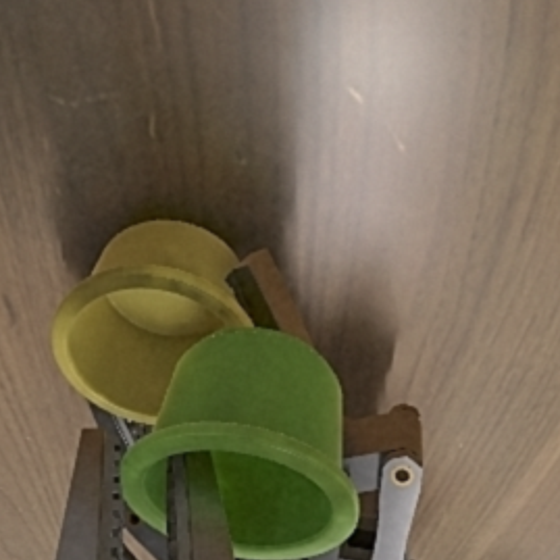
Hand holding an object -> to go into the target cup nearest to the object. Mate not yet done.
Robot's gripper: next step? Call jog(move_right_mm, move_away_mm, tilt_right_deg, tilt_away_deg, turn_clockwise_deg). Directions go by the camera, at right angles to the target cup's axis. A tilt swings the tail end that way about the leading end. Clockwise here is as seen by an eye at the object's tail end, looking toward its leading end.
jog(-26.6, 6.9, 5, -4, 0)
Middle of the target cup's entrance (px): (152, 359)
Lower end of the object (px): (259, 382)
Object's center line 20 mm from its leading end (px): (246, 451)
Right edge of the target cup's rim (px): (240, 371)
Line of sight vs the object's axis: 50 deg
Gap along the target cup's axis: 9 mm
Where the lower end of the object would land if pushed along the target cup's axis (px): (260, 354)
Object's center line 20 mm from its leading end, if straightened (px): (254, 449)
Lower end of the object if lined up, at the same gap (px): (147, 385)
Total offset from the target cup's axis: 27 mm
